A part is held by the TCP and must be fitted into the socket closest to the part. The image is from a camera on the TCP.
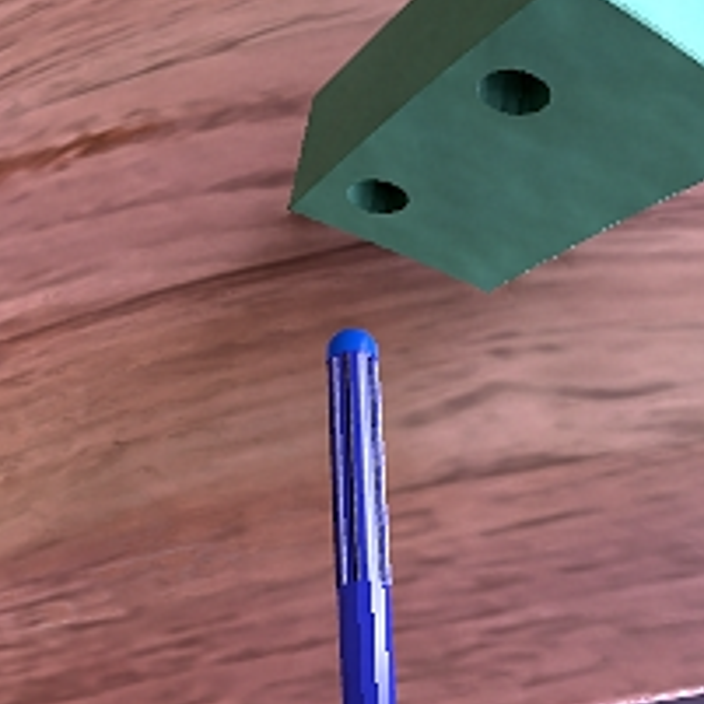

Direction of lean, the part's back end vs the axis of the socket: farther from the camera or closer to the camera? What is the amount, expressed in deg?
Closer, 7°
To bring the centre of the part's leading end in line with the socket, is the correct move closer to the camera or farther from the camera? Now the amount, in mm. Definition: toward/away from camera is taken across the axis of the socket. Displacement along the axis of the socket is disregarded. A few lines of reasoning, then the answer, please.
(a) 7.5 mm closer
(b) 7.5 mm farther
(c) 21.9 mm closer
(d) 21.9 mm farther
Leading end at (351, 338), socket at (377, 197)
Gap along the axis ≈ 29.8 mm
Pushed straight in, it lands at (380, 169)
Its miss has a component of 27.8 px closer to the camera
Scale that way ≈ 3.7 px/mm
Offset = 27.8 / 3.7 = 7.5 mm
Answer: b
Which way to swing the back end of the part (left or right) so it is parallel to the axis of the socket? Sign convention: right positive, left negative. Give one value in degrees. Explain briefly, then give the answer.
Leading end at (351, 338)
30 mm back along its center line: (360, 537)
If it were straight, that would be at (318, 544)
The difference has a component of 40.1 px right
At about 7.94 px/mm, that's 40.1 / 7.94 = 5.1 mm
Its back end leans asin(5.1 / 30) = 10° that way, so its leading end points left
Answer: -10
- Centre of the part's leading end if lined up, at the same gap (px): (349, 362)
